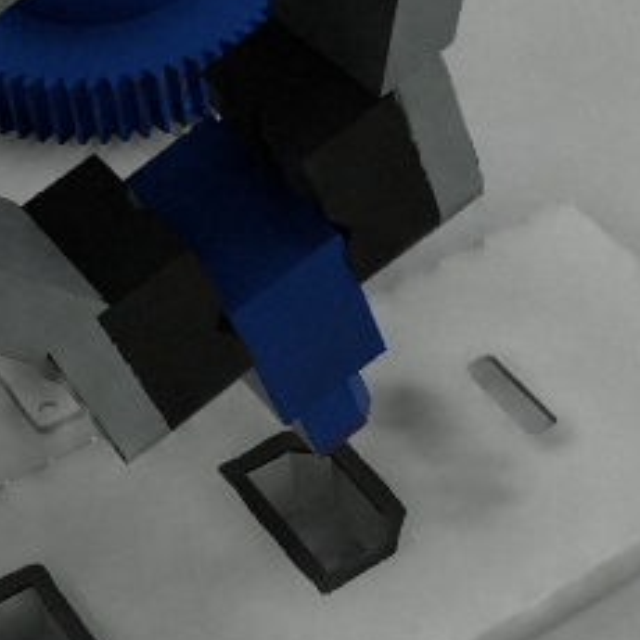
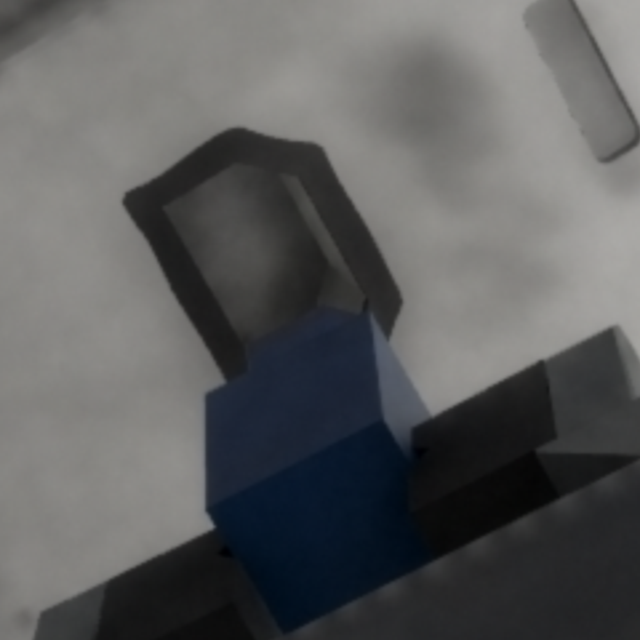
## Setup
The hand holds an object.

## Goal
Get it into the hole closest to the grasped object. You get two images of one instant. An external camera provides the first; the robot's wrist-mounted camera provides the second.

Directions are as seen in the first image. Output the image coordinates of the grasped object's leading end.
[306, 387]
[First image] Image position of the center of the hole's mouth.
[320, 501]
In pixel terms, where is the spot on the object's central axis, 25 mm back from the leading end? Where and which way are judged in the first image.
[226, 226]
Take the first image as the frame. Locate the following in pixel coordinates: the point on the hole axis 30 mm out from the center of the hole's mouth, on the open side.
[301, 310]
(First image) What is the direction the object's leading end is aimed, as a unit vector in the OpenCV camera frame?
[0.29, 0.42, 0.86]
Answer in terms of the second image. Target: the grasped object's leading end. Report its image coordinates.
[357, 417]
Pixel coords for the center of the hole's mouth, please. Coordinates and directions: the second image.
[278, 274]
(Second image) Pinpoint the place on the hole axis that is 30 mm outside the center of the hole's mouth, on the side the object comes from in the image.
[390, 391]
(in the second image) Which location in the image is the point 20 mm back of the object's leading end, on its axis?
[372, 551]
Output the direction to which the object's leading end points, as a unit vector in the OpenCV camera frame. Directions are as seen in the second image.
[-0.03, -0.32, 0.95]
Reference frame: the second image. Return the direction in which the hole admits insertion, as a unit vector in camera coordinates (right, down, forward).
[-0.25, -0.21, 0.94]
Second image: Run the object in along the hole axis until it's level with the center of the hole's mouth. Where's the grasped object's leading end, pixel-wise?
[274, 325]
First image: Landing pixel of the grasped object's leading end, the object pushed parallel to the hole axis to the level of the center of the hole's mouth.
[320, 527]
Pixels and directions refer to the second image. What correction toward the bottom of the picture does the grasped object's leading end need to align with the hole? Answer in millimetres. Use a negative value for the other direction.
-4
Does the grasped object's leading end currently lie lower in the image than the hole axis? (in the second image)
Yes
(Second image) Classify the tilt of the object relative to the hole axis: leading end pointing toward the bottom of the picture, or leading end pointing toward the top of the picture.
Up
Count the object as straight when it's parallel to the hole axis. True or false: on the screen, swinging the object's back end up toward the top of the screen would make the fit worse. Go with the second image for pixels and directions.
False
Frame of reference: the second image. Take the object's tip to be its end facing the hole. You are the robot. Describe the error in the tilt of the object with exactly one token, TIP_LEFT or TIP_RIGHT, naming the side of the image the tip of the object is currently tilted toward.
TIP_RIGHT
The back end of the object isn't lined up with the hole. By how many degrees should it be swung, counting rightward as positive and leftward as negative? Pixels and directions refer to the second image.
+13°
